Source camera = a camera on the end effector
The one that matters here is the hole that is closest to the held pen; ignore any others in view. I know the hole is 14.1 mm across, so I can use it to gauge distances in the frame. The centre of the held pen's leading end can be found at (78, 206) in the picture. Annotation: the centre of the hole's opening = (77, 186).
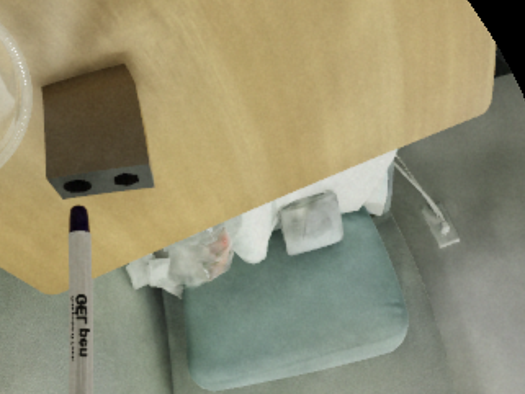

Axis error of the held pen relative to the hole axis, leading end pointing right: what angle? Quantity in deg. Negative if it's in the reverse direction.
1
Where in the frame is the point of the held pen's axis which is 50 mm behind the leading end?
(80, 310)
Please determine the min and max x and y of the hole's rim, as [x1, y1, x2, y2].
[63, 179, 91, 192]
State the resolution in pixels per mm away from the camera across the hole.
0.9
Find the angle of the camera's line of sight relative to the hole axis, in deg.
63 degrees
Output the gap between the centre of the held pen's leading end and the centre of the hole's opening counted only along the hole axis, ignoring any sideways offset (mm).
12.2 mm
